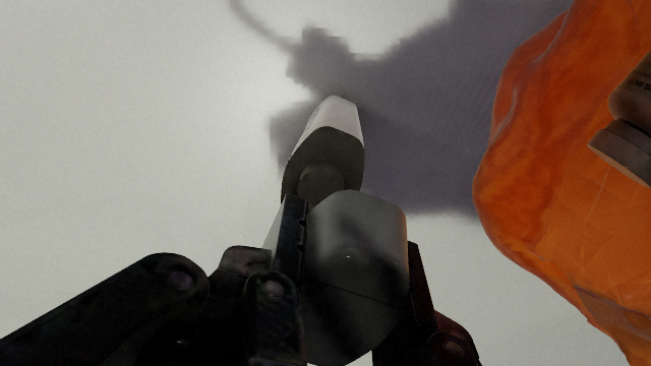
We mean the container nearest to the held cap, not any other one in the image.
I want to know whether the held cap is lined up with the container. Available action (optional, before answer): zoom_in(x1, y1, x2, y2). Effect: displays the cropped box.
zoom_in(160, 76, 450, 366)
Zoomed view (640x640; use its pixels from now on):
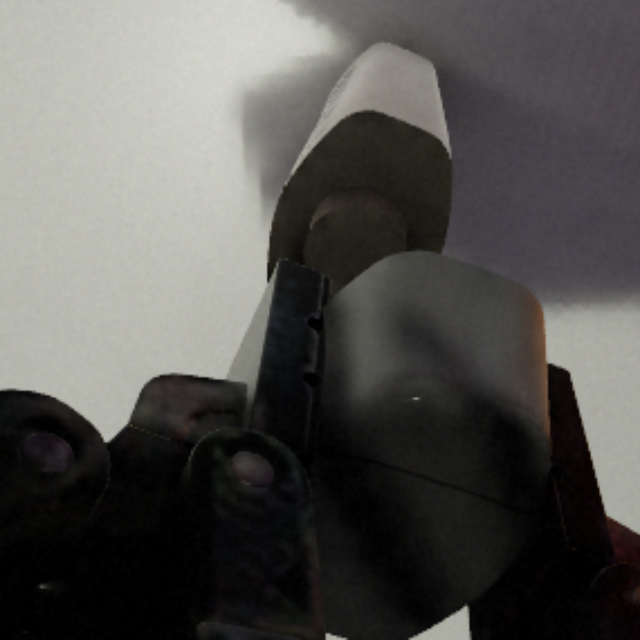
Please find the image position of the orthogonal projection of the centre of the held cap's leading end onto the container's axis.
(336, 379)
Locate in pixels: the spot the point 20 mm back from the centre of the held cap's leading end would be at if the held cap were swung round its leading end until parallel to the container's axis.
(402, 470)
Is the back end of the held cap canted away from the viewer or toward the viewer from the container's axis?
Away
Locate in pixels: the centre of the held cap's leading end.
(403, 390)
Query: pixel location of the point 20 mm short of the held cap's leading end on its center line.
(396, 513)
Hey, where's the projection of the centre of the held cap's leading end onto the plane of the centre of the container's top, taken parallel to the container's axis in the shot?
(405, 263)
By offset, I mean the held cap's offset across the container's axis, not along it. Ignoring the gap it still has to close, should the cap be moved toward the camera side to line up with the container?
Yes
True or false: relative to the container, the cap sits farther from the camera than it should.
True
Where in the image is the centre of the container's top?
(354, 255)
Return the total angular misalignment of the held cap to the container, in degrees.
19 deg
